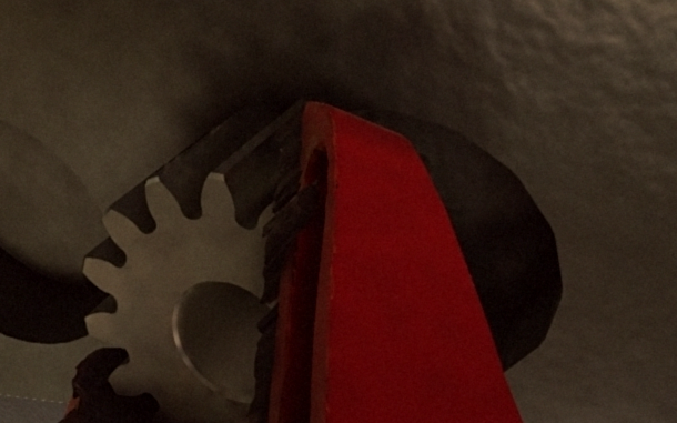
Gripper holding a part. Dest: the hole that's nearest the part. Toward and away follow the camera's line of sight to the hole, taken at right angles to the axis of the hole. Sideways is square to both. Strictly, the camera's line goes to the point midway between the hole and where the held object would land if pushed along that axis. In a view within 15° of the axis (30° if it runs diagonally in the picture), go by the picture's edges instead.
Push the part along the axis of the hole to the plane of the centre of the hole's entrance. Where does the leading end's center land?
(335, 221)

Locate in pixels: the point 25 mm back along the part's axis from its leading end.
(231, 342)

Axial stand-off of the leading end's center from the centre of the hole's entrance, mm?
4 mm

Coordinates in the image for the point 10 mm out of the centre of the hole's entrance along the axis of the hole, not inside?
(373, 299)

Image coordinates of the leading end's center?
(324, 238)

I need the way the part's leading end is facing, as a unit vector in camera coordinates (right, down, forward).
[0.39, -0.28, 0.87]

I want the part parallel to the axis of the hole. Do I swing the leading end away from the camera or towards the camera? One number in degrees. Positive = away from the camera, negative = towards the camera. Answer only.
-5

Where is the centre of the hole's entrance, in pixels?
(398, 253)

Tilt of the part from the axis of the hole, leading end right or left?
right

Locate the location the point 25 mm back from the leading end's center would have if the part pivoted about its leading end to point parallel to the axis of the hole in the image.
(243, 365)
